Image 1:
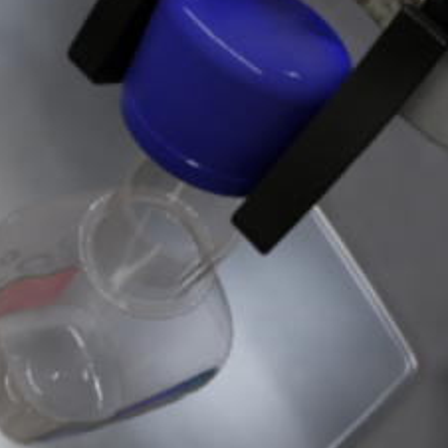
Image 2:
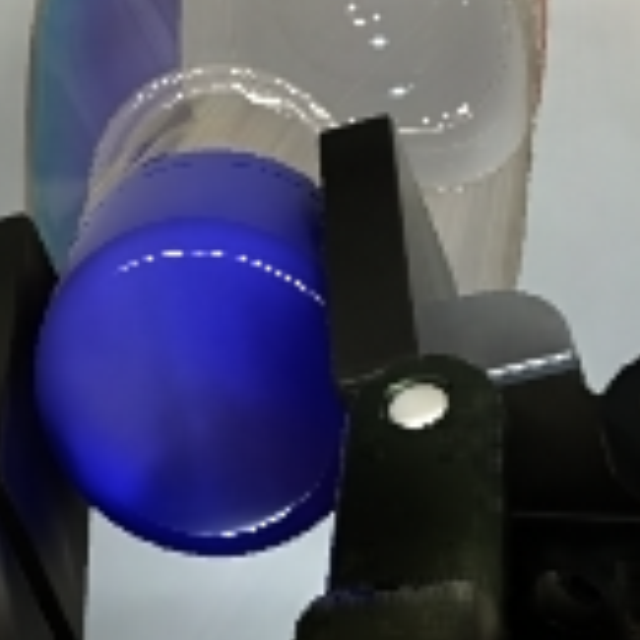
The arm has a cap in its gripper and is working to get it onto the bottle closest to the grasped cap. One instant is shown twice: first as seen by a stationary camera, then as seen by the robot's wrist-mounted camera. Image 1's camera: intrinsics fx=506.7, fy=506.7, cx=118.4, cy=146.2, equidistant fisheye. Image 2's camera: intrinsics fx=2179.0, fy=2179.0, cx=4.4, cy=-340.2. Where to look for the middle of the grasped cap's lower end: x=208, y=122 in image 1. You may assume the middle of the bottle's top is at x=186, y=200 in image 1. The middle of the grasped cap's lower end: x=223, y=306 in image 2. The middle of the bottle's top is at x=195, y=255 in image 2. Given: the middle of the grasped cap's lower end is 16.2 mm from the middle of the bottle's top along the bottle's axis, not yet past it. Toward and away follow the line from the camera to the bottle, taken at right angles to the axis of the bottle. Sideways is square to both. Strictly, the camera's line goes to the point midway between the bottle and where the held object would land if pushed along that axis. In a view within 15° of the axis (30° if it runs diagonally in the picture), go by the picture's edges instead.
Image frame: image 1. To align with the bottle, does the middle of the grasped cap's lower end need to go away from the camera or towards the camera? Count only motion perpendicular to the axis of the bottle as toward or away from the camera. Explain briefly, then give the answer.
Image 1: leading end at x=208, y=122, bottle at x=186, y=200
Image 2: leading end at x=223, y=306, bottle at x=195, y=255
Let g be the gap along the axis, d the offset away from image 1's camera, and s the offset to the right in image 1
s ≈ -4.6 mm
In image 1 it looks 12.6 mm out along the axis: 0.62 g + 0.78 d + 0.03 s = 12.6
In image 2 it looks 4.9 mm across the axis (right is positive): 0.92 d - 0.4 s = 4.9
Solving: g = 16.4 mm, d = 3.3 mm
=> Towards
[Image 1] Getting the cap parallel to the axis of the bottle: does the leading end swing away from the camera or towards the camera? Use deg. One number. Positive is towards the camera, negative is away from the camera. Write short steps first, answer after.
Leading end at x=208, y=122
20 mm back along its center line: x=265, y=26
If it were straight, that would be at x=264, y=33
The difference has a component of 7.4 px away from the camera
At about 3.54 px/mm, that's 7.4 / 3.54 = 2.1 mm
Its rear end leans asin(2.1 / 20) = 6° that way, so its leading end points towards the camera
=> -6
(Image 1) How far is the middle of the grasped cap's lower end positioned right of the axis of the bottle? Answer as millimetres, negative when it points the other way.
-4.6
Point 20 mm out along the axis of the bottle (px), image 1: x=234, y=135
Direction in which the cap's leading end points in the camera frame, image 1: [-0.30, 0.65, 0.69]
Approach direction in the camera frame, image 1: [-0.27, 0.58, 0.77]
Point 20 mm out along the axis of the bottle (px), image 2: x=157, y=312
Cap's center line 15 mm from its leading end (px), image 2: x=209, y=368
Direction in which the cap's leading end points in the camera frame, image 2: [0.18, -0.08, 0.98]
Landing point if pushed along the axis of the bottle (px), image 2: x=249, y=260
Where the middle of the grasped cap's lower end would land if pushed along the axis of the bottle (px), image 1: x=173, y=175
